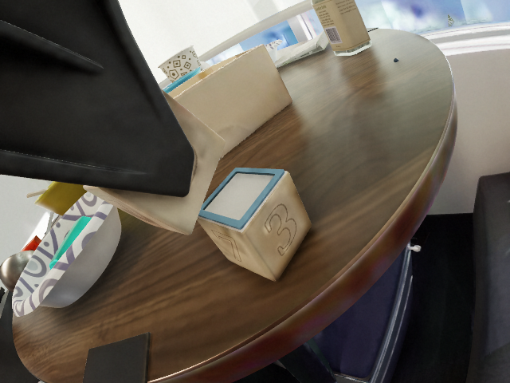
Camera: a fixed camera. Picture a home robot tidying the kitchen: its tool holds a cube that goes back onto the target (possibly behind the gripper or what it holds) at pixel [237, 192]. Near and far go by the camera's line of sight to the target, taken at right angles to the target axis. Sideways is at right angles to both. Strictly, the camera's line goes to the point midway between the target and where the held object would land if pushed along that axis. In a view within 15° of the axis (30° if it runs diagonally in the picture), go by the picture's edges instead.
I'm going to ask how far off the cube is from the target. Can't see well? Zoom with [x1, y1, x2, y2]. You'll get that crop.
[70, 110, 320, 360]
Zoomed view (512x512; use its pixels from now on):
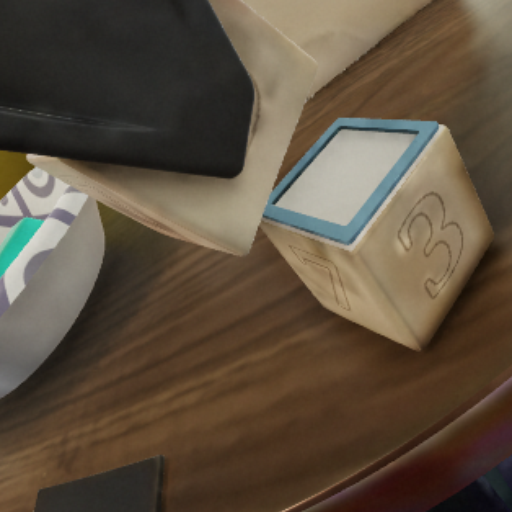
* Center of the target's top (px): [341, 168]
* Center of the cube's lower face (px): [235, 157]
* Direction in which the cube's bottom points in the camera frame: [0.65, 0.42, 0.64]
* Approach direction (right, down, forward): [0.47, 0.72, 0.51]
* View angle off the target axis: 61 degrees
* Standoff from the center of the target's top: 0.015 m
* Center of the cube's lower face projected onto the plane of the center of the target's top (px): [285, 220]

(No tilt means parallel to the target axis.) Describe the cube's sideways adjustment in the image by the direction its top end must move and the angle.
Right, 20°

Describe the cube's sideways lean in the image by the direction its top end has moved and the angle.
Left, 20°

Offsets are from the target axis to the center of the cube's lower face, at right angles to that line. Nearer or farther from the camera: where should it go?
farther

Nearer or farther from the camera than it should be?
nearer

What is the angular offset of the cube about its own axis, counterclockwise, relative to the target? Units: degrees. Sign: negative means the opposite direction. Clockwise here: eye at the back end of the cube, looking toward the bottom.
5

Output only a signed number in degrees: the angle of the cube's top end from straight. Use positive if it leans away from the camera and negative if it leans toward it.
-8

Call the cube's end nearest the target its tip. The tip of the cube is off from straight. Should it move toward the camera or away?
toward
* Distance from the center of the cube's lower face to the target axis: 0.013 m
